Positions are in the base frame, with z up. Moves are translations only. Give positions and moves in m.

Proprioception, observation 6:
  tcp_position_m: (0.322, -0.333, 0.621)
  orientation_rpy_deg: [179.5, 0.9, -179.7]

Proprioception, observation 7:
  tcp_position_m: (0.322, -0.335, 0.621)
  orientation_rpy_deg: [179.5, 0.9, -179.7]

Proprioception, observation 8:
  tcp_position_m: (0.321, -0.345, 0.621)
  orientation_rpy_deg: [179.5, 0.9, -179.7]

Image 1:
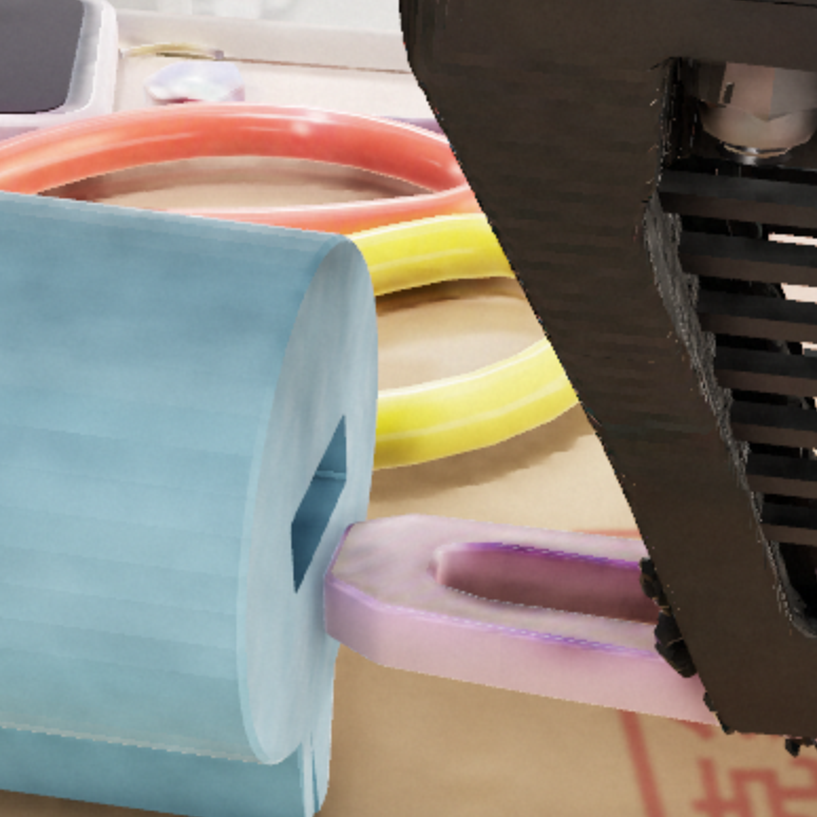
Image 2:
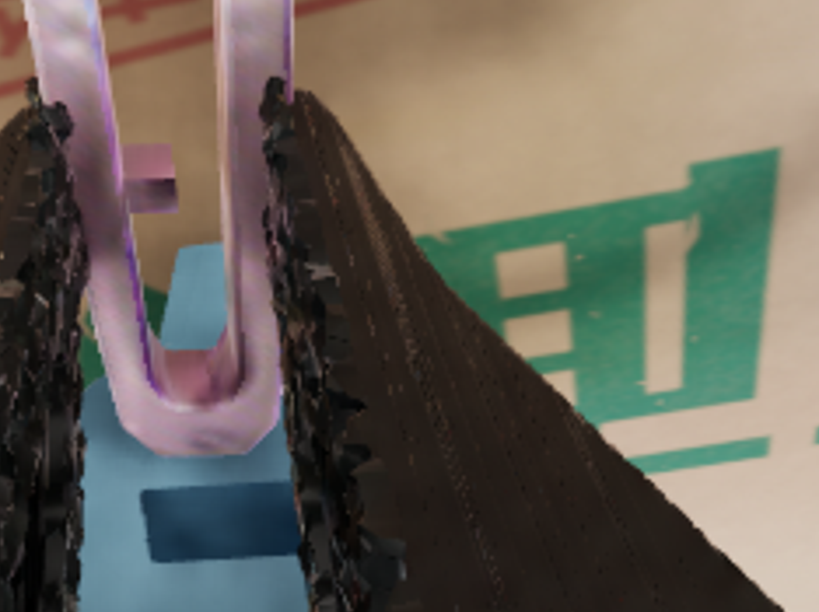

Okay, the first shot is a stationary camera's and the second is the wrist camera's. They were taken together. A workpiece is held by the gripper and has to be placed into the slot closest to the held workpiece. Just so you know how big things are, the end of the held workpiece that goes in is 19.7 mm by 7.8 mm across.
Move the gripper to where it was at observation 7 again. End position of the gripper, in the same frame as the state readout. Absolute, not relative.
(0.322, -0.335, 0.621)

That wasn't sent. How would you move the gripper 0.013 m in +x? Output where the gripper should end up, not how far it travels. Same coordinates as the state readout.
(0.334, -0.345, 0.621)
